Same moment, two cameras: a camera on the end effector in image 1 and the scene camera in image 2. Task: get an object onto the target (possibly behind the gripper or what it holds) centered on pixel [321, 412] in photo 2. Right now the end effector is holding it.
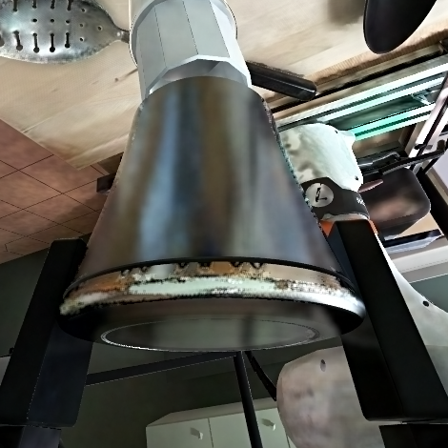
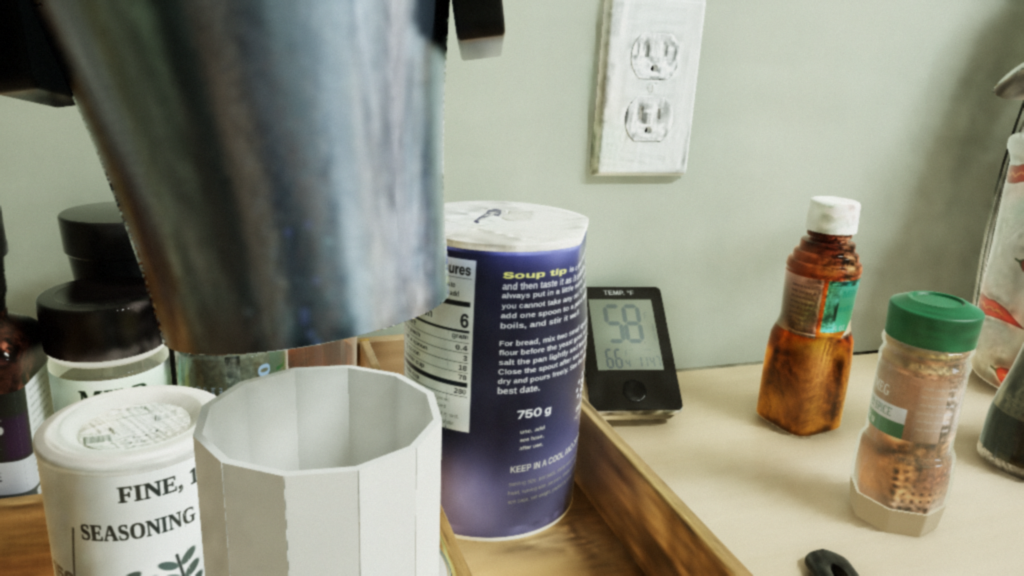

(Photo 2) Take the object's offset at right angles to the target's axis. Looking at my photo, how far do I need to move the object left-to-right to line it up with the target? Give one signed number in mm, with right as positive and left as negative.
+1.1 mm

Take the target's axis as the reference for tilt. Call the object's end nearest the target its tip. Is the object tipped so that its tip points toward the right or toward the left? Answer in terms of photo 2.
Its tip points toward the right.

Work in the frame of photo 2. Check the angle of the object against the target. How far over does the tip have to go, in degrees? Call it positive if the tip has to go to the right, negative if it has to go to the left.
-8°

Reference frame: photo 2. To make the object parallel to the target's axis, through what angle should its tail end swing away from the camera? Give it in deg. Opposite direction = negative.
-7

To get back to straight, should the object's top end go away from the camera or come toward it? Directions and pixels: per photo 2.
Toward

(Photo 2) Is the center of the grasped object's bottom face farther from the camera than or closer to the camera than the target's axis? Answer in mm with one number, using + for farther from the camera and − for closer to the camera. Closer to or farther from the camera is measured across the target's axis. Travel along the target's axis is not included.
3.0

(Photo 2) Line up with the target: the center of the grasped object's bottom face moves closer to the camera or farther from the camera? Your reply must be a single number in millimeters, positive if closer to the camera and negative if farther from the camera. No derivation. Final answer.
3.0
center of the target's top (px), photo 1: (198, 104)
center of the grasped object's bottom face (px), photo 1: (202, 136)
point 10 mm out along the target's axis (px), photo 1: (204, 124)
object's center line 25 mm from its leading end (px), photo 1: (204, 199)
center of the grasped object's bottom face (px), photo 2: (311, 311)
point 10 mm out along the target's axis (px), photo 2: (319, 359)
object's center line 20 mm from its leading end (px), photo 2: (290, 195)
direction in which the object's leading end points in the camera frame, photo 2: [0.12, 0.97, 0.21]
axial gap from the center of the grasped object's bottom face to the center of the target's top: 17.6 mm
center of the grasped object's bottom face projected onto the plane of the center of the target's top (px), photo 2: (314, 405)
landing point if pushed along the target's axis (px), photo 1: (193, 99)

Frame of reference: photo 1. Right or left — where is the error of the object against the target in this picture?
Left

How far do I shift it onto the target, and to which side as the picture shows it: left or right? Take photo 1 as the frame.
1.5 mm to the right

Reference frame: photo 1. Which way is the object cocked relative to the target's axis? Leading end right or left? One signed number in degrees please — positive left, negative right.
-9
